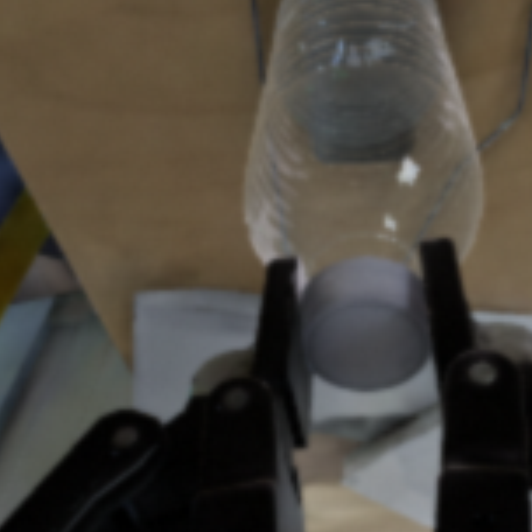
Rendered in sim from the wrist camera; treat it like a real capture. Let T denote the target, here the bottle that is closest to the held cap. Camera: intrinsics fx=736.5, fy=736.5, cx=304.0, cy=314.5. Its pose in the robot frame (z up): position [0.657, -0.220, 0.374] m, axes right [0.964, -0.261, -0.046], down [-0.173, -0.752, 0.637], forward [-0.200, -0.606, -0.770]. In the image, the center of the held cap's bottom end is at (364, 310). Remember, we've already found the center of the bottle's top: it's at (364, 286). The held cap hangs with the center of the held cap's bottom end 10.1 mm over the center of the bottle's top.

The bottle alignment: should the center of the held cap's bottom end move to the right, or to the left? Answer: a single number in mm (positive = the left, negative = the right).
0.1
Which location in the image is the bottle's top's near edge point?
(362, 234)
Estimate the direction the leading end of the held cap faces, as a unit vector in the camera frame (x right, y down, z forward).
[0.05, -0.65, 0.76]
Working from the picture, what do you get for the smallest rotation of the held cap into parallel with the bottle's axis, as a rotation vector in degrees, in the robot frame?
[-1, 0, 0]
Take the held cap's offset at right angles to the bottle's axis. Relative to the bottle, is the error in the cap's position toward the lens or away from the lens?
Toward the lens
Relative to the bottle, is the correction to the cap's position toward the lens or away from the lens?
Away from the lens
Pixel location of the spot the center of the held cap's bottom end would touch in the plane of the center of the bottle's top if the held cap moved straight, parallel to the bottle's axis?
(364, 281)
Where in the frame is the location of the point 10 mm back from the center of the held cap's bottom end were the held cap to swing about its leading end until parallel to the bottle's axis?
(365, 341)
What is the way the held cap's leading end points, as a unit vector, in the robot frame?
[0.01, 0.02, -1.00]
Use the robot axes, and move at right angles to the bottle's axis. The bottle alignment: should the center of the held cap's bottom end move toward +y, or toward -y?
-y
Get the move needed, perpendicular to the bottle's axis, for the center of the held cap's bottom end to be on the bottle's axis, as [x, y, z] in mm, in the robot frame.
[-0.3, -1.5, 0.0]
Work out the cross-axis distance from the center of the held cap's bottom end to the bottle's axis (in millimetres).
1.5 mm
